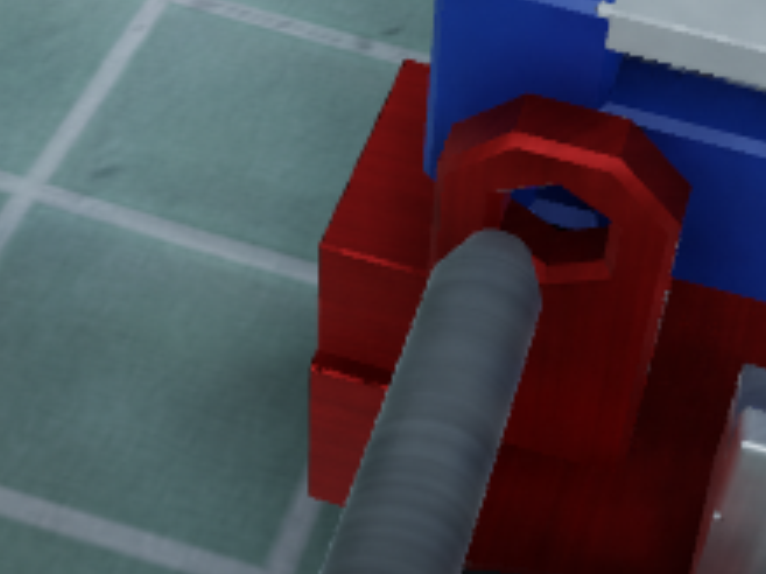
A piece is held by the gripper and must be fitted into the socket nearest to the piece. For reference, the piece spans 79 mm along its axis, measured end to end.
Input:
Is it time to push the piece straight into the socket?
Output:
No. Shift the piece 3 mm right and 6 mm farther from the camera. Then guide it straight in.
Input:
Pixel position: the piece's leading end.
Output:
(500, 248)
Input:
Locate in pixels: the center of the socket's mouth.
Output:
(550, 235)
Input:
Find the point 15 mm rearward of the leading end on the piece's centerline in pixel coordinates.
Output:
(441, 422)
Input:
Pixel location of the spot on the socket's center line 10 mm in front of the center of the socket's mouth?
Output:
(516, 338)
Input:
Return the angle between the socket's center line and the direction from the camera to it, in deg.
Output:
51
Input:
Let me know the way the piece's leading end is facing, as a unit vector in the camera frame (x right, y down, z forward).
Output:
[0.23, -0.64, 0.74]
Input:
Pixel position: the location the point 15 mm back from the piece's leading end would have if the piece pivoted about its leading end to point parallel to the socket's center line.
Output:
(438, 423)
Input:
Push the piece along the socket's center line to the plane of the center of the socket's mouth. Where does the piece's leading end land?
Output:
(526, 174)
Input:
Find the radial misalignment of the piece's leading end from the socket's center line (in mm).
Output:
7
